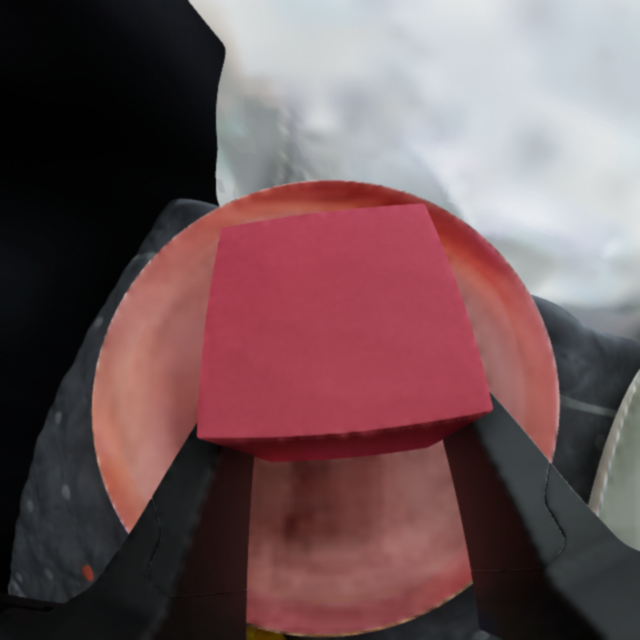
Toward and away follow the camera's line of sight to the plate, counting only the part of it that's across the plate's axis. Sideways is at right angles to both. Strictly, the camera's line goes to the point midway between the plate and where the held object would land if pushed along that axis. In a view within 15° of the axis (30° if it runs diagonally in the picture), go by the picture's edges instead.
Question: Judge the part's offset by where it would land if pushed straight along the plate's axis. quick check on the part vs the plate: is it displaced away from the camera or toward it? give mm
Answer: toward the camera, 10.8 mm
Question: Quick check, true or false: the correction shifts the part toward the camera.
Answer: False
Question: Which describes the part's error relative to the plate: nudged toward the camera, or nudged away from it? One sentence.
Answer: It's nudged toward the camera.
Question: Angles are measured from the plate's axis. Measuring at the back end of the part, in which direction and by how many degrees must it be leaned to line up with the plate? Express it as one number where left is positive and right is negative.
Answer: +2°
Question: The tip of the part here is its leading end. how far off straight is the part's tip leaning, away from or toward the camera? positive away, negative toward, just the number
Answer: -4°
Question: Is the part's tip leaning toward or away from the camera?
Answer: It's leaning toward the camera.
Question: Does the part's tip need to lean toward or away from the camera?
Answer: It needs to lean away from the camera.
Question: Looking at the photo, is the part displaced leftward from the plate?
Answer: No
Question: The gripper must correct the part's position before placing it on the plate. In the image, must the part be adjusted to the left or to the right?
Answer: To the left
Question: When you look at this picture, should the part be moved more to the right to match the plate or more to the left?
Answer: left
